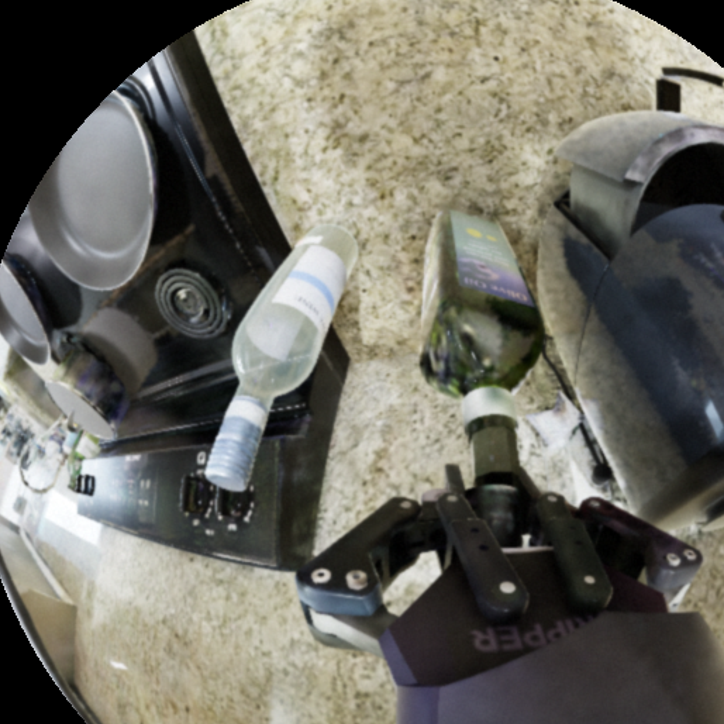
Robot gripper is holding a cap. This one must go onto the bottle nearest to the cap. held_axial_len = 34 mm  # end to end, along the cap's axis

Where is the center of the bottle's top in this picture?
[497, 481]

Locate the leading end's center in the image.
[488, 495]

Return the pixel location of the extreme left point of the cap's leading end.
[458, 497]

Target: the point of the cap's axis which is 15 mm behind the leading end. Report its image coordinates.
[490, 524]

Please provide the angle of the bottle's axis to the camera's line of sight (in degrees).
67°

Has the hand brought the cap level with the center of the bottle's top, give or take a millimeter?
No

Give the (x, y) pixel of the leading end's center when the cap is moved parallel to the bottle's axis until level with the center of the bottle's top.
[488, 482]

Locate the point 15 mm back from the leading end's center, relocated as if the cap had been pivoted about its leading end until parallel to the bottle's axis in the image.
[490, 523]

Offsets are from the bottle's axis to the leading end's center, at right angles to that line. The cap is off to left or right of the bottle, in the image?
Left

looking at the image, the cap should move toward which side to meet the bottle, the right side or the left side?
the right side
